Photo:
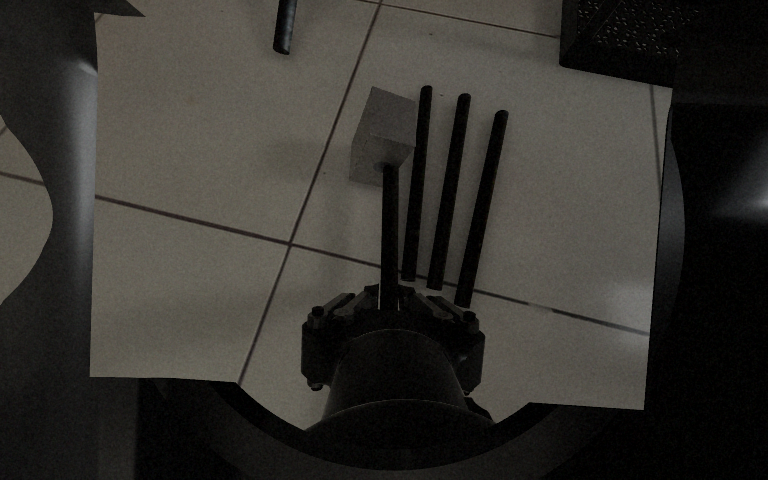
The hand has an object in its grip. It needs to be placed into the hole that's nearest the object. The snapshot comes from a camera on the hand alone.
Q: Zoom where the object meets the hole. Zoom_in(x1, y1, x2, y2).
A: zoom_in(340, 160, 440, 260)
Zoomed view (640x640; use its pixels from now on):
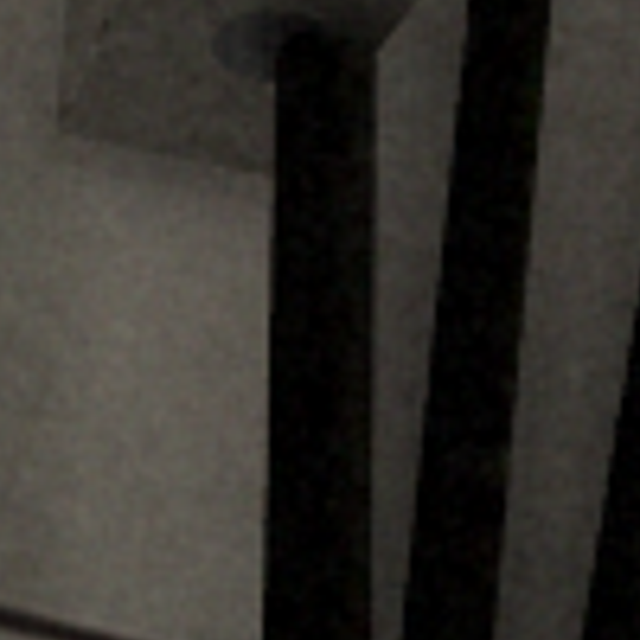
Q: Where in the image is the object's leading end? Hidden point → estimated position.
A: (327, 57)
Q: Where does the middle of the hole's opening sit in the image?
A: (274, 46)
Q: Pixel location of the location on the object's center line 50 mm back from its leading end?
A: (323, 318)
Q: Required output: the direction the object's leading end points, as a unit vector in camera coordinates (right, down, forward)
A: [0.02, -0.96, 0.27]
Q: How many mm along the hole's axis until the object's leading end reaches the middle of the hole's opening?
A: 2.1 mm
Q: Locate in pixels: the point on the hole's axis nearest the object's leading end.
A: (274, 56)
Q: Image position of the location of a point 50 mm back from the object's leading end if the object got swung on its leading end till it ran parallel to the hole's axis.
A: (321, 317)
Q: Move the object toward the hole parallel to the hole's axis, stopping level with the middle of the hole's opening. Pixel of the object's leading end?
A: (327, 47)
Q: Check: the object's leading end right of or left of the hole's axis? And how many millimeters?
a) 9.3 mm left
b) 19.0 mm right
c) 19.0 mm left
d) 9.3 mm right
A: d
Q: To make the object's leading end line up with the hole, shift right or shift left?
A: Left
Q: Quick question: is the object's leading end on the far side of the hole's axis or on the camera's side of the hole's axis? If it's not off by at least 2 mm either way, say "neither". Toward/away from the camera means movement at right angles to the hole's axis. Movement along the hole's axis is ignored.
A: neither
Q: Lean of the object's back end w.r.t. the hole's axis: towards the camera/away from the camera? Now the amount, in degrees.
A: Away, 1°
